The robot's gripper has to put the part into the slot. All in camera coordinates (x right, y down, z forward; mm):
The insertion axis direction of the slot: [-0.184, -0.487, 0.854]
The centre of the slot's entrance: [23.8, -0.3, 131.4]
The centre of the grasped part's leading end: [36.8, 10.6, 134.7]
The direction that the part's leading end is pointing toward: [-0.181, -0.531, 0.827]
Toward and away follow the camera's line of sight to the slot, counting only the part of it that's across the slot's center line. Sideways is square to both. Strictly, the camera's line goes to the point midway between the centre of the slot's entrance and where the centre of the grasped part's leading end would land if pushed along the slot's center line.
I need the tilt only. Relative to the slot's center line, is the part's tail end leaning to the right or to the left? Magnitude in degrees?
Left, 2°

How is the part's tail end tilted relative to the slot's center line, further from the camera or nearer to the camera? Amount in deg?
Further, 2°

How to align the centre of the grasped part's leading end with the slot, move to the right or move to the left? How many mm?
Left, 4 mm

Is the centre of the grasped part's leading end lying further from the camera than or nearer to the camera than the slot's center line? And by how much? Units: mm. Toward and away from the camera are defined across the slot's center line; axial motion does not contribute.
Further, 16 mm
